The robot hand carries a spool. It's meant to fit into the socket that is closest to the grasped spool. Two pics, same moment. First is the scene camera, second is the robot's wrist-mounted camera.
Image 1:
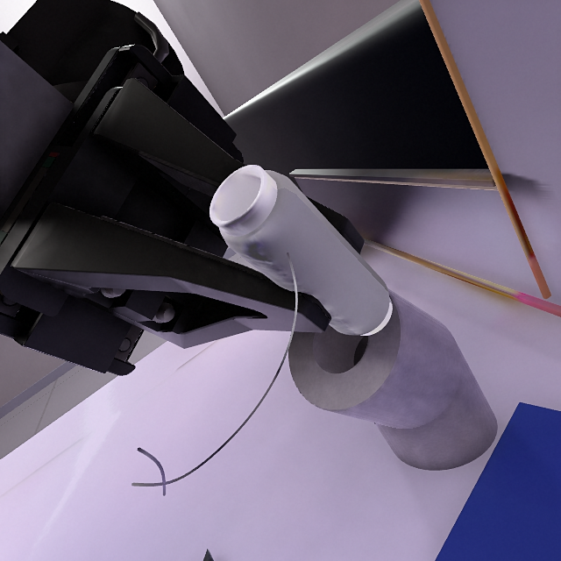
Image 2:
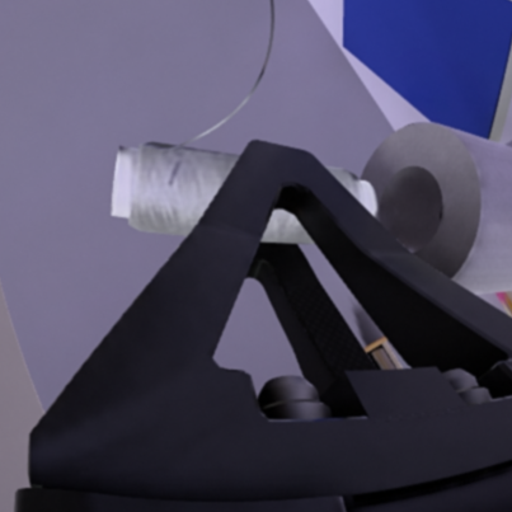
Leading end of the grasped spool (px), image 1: [368, 312]
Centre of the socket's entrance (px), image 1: [339, 340]
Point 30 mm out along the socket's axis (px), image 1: [269, 309]
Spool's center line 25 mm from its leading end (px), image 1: [323, 270]
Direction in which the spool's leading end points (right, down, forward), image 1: [0.57, 0.45, 0.69]
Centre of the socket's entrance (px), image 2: [409, 209]
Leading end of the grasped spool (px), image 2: [361, 209]
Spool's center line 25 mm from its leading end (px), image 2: [264, 201]
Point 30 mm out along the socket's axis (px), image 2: [296, 192]
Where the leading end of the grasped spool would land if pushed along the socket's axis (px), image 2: [370, 210]
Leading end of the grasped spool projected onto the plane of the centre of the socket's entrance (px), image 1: [374, 315]
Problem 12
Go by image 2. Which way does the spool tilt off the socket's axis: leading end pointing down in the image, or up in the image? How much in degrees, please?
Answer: 3° up
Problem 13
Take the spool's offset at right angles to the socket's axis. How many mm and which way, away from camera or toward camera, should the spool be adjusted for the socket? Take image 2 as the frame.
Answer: 13 mm toward the camera.
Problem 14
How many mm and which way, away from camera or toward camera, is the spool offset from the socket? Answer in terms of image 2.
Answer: 13 mm away from the camera.
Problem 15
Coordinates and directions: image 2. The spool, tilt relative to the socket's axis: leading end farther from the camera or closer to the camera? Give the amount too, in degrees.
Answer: 8° closer
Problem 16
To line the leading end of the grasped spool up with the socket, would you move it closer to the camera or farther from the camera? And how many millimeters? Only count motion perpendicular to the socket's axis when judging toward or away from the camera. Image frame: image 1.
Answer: 8 mm farther
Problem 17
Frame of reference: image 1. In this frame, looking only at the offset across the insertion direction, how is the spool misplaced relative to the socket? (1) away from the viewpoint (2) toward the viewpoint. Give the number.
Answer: 2
